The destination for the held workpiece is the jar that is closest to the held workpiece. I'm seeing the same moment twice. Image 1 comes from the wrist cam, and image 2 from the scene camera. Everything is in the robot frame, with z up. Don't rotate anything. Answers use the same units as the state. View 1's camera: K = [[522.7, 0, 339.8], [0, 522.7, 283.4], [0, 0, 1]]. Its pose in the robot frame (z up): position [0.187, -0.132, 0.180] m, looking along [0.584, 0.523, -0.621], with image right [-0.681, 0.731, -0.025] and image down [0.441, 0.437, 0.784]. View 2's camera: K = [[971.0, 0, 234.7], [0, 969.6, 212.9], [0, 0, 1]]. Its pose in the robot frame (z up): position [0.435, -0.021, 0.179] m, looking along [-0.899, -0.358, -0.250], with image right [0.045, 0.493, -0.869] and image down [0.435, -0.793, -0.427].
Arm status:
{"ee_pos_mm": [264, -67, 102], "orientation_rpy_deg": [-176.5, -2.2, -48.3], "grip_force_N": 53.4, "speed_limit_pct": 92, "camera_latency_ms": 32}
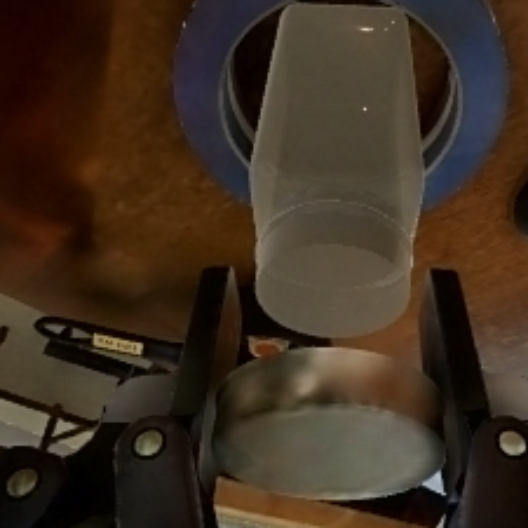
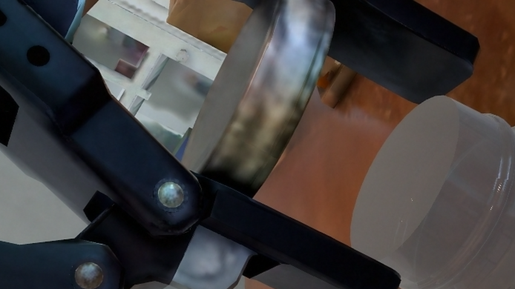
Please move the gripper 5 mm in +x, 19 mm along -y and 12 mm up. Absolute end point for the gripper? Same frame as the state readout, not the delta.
[269, -86, 114]
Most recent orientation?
[-176.5, -2.2, -48.3]
